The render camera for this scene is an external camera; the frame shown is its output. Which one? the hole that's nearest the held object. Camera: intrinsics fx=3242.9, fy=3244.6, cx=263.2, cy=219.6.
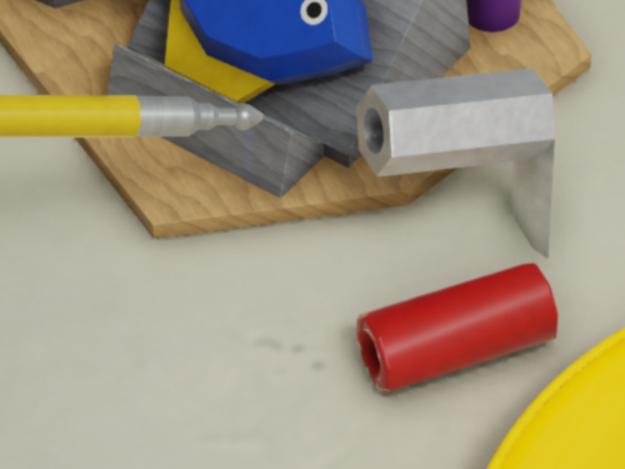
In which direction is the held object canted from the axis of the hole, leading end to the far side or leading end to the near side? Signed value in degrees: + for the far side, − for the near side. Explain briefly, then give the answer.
If it were straight, the held object would be seen about 68° from end-on
It's seen about 70° from end-on
Its rear end leans 70 - 68 = 2° to the far side, so its leading end points to the near side
Answer: -2
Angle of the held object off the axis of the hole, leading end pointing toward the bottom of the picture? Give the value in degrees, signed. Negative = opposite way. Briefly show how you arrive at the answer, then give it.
Leading end at [262, 116]
50 mm back along its center line: [48, 116]
If it were straight, that would be at [51, 139]
The difference has a component of 23.1 px toward the top of the picture
At about 4.57 px/mm, that's 23.1 / 4.57 = 5.1 mm
Its rear end leans asin(5.1 / 50) = 6° that way, so its leading end points toward the bottom of the picture
Answer: 6
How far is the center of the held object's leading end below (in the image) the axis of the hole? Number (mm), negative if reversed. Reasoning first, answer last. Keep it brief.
Leading end at [262, 116], hole at [373, 131]
Gap along the axis ≈ 23.8 mm
Pushed straight in, it lands at [359, 106]
Its miss has a component of 26.2 px toward the top of the picture
Scale that way ≈ 4.42 px/mm
Offset = 26.2 / 4.42 = 5.9 mm
Answer: -5.9
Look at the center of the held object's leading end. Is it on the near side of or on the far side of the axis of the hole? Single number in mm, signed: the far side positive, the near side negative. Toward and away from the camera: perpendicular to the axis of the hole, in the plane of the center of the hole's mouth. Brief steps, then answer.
Leading end at [262, 116], hole at [373, 131]
Gap along the axis ≈ 23.8 mm
Pushed straight in, it lands at [359, 106]
Its miss has a component of 11.9 px to the far side
Scale that way ≈ 1.78 px/mm
Offset = 11.9 / 1.78 = 6.7 mm
Answer: 6.7
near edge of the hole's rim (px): [383, 130]
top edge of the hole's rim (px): [371, 107]
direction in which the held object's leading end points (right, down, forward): [0.94, -0.01, 0.35]
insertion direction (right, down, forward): [0.92, -0.11, 0.37]
